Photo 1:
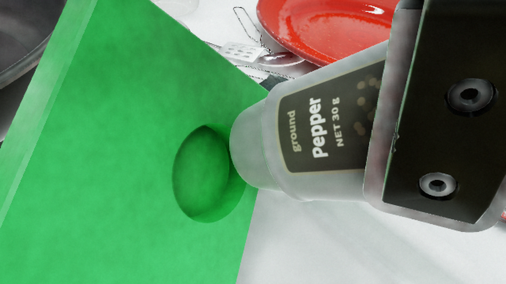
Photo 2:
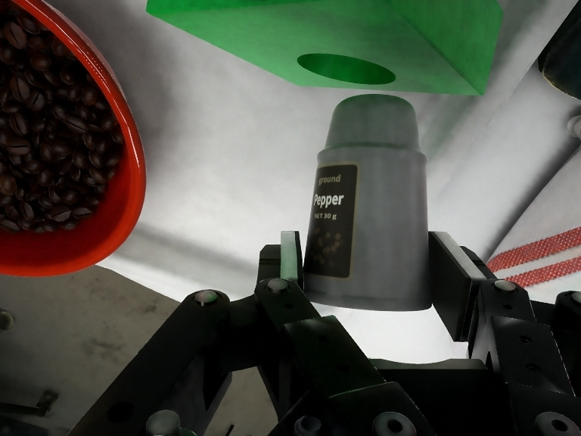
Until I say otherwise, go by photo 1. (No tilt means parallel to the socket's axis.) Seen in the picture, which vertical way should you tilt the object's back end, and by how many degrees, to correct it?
Down, 11°

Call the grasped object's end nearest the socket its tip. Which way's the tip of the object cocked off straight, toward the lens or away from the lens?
Toward

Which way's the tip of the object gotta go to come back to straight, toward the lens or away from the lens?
Away

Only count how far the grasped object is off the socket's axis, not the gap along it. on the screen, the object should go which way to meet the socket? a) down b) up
a

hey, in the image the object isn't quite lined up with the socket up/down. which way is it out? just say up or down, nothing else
up

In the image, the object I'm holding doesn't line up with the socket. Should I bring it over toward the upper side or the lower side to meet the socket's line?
lower

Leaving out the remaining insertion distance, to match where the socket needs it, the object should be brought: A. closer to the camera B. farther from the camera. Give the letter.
A

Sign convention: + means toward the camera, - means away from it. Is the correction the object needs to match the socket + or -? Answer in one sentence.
The correction is +.

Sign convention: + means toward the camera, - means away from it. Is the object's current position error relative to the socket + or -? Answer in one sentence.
The error is -.
